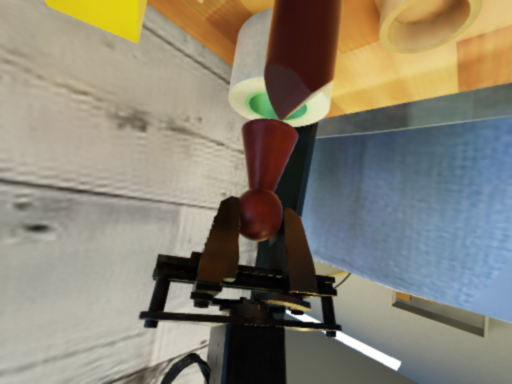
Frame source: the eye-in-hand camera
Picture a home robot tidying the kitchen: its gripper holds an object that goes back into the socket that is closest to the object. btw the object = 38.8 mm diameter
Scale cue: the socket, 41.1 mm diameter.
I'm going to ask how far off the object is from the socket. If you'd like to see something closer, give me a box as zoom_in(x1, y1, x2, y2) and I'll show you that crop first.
zoom_in(170, 30, 400, 260)
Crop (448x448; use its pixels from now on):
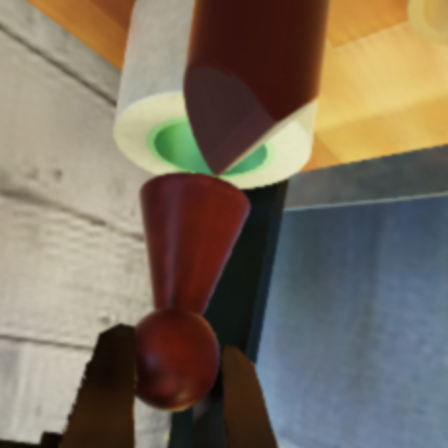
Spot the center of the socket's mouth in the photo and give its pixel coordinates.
(209, 151)
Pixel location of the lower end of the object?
(194, 201)
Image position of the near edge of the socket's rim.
(214, 121)
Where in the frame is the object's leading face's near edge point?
(197, 171)
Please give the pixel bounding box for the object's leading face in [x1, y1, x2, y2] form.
[139, 170, 250, 225]
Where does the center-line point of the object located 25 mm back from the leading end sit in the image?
(184, 268)
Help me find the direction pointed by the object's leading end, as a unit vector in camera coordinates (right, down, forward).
[0.14, -0.97, 0.22]
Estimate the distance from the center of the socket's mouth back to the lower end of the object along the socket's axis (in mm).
21.2 mm
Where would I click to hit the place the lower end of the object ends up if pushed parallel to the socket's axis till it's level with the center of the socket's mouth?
(202, 143)
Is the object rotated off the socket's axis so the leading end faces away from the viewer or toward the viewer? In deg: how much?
Away, 8°
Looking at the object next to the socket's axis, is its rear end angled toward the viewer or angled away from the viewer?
Toward
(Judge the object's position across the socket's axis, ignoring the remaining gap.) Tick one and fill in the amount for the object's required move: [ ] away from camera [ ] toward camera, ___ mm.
Away from camera, 5.1 mm
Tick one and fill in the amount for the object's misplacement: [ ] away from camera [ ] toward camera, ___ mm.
Toward camera, 5.1 mm
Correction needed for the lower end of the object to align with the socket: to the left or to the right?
Right
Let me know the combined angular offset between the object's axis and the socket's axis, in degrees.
8°
